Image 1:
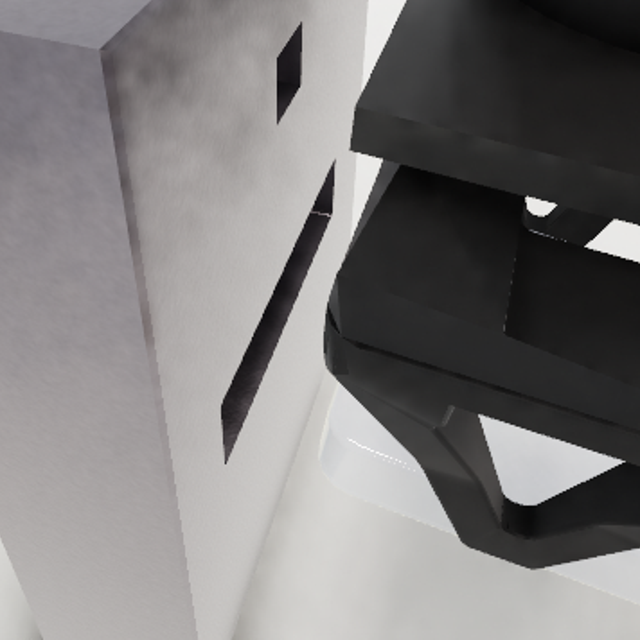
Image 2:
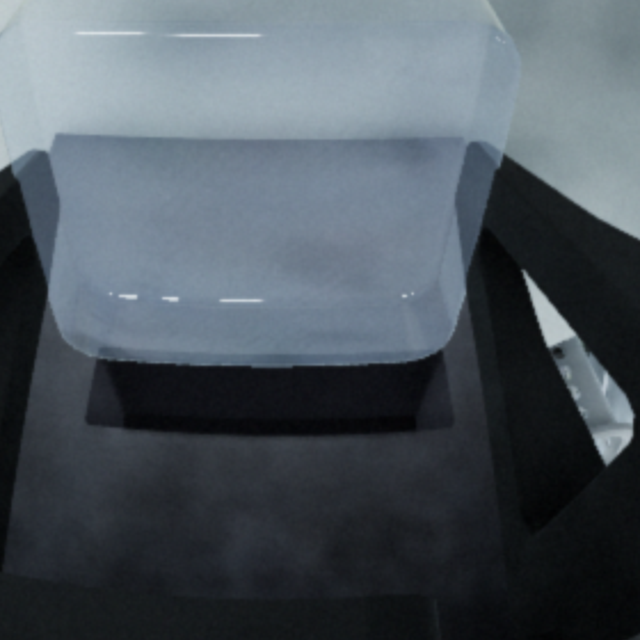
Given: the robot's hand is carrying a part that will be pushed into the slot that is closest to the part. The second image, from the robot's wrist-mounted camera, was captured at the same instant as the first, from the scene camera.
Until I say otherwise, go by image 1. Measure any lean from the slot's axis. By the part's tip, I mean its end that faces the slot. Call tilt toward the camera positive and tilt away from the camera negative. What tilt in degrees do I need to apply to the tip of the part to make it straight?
-5°
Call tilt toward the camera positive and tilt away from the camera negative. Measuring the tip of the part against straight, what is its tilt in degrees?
+5°
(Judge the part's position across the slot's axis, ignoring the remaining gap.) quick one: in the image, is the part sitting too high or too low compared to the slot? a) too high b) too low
b
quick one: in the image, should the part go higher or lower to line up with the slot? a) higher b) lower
a
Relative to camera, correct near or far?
Near
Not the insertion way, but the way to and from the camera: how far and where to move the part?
6.1 mm closer to the camera
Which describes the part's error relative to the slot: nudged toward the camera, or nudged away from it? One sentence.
It's nudged away from the camera.
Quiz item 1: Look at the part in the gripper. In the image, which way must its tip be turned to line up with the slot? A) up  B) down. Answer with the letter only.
B
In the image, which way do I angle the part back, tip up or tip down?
Tip down
